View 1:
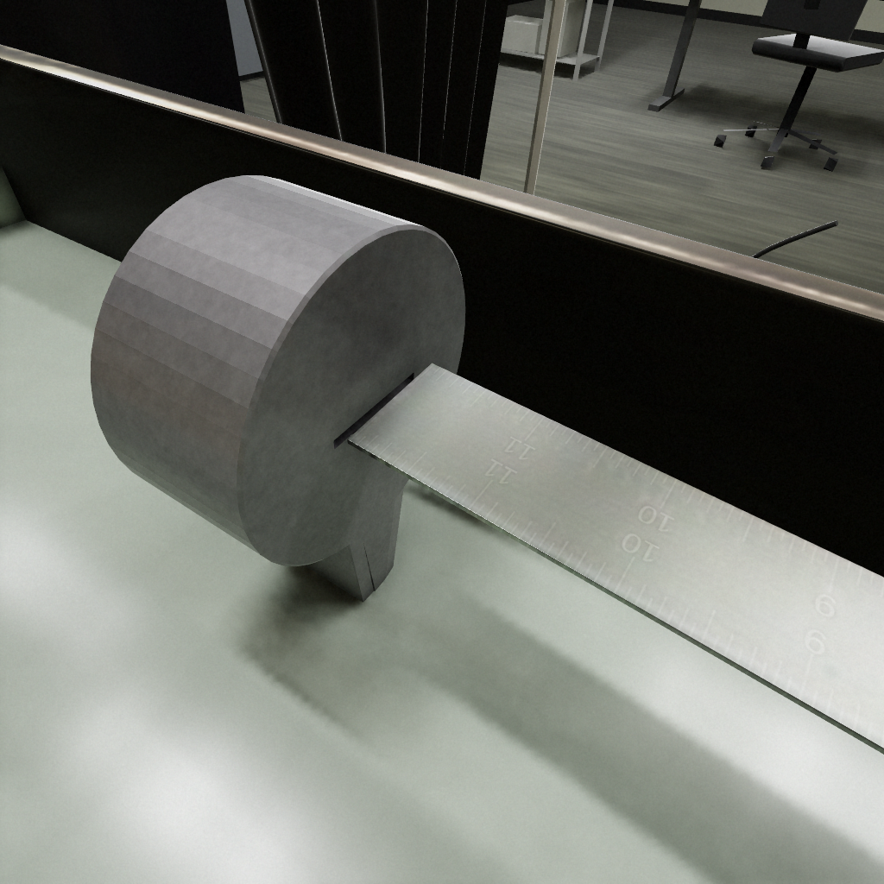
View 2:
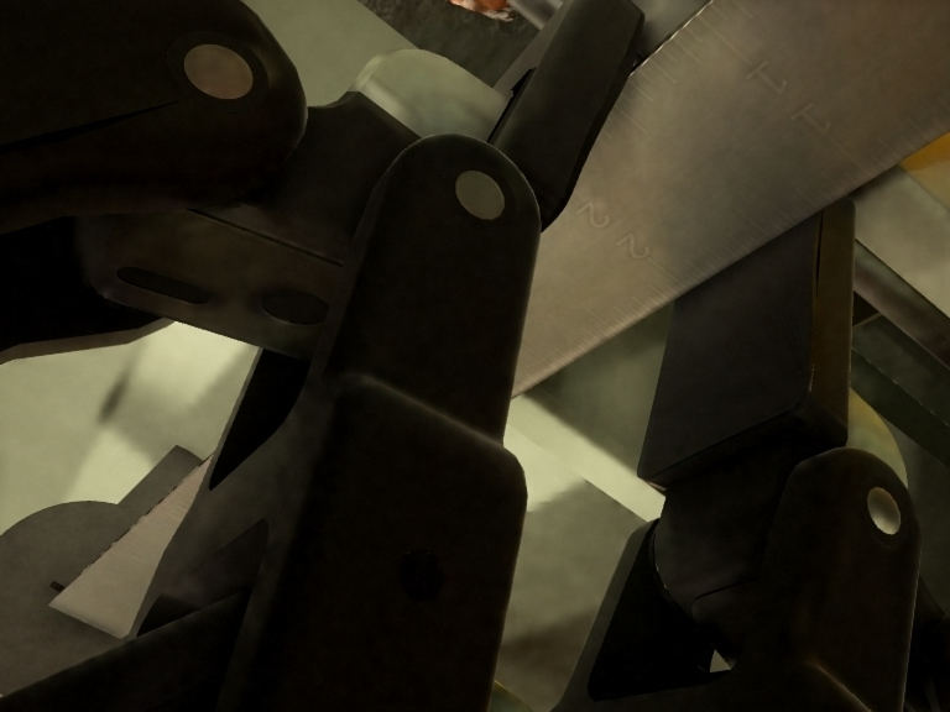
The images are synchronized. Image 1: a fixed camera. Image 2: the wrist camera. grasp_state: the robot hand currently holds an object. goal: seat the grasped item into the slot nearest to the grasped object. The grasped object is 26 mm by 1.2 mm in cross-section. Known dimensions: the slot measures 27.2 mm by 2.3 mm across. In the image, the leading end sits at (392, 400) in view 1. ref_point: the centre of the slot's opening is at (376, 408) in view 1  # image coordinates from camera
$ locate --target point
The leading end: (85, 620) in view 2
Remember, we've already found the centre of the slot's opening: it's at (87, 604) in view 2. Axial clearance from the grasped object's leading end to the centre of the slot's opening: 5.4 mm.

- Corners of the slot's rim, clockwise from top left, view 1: (333, 440), (414, 371), (413, 380), (334, 449)
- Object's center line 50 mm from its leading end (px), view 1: (638, 528)
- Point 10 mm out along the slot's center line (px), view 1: (417, 427)
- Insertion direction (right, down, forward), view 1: [-0.85, -0.40, 0.35]
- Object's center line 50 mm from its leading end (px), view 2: (128, 588)
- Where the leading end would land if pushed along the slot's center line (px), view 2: (82, 624)
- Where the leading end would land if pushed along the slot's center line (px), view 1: (369, 390)
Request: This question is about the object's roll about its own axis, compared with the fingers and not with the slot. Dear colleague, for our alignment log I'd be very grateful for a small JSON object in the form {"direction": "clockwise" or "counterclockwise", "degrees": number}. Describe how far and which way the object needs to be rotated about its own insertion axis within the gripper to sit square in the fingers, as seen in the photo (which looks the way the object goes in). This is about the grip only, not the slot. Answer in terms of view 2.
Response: {"direction": "clockwise", "degrees": 4}
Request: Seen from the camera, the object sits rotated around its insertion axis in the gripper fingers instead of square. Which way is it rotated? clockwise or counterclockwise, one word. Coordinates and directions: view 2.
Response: counterclockwise
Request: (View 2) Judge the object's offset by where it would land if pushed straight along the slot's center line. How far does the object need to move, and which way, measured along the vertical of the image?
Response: 6.6 mm toward the top
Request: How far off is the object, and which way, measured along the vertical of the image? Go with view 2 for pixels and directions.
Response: 6.6 mm toward the bottom
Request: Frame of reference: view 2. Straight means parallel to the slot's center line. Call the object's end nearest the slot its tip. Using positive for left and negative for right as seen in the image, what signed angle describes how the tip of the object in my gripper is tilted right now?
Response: 3°
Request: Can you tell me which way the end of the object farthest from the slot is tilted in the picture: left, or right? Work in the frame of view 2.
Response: Right
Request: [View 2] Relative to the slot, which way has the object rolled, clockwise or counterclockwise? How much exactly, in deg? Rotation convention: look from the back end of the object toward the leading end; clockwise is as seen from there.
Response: Counterclockwise, 6°
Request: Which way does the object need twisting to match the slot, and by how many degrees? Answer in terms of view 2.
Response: Clockwise, 6°
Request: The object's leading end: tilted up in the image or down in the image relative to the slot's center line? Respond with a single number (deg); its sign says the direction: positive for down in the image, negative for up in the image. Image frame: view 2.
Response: -1
